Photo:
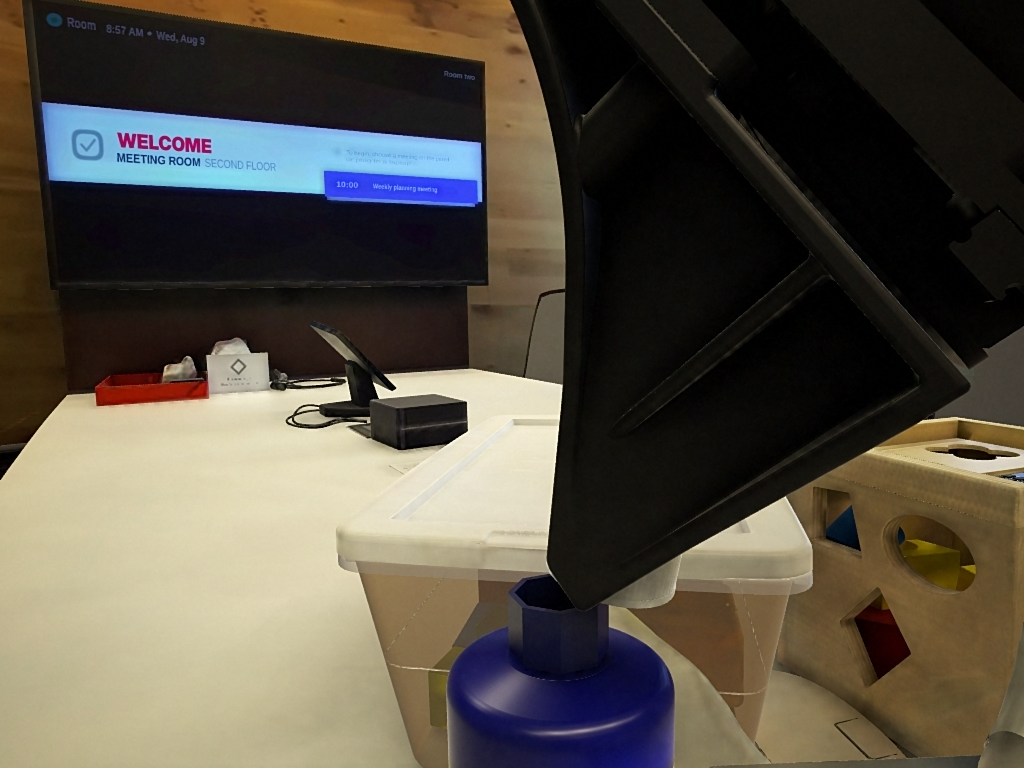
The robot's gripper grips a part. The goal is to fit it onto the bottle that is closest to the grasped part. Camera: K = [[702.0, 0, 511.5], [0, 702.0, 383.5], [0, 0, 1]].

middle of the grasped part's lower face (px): (609, 575)
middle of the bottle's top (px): (557, 591)
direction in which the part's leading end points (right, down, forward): [-0.16, 0.97, 0.18]
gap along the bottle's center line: 0.5 cm
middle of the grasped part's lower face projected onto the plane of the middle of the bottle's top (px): (609, 597)
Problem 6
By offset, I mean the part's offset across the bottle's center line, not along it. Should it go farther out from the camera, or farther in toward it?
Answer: Farther out from the camera, 2 mm.
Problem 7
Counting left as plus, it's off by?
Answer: -11 mm
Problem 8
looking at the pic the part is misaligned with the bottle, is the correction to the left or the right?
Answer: to the left
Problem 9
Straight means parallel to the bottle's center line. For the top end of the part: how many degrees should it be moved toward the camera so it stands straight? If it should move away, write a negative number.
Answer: -3°
